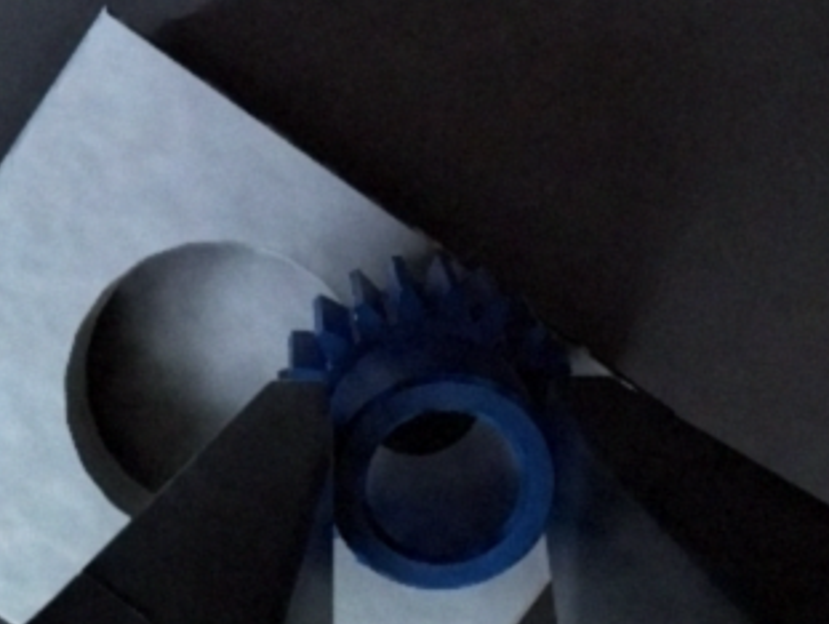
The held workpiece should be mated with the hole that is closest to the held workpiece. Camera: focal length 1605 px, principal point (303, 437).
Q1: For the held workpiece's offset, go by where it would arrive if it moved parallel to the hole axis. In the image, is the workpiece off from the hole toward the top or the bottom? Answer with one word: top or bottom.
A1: top
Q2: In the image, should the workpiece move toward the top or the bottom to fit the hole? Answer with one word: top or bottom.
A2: bottom
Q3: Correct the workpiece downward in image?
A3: Yes
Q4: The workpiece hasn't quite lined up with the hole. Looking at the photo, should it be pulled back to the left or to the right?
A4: It should be pulled back to the left.
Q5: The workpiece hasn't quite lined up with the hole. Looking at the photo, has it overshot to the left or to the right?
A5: It has overshot to the right.
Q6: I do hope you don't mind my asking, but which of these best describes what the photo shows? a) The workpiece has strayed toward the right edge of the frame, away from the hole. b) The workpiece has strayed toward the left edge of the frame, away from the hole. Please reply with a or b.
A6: a
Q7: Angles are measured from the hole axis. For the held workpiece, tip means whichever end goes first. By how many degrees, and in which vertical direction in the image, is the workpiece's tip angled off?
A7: 10.1° up
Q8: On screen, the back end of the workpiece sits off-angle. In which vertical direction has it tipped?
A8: Down
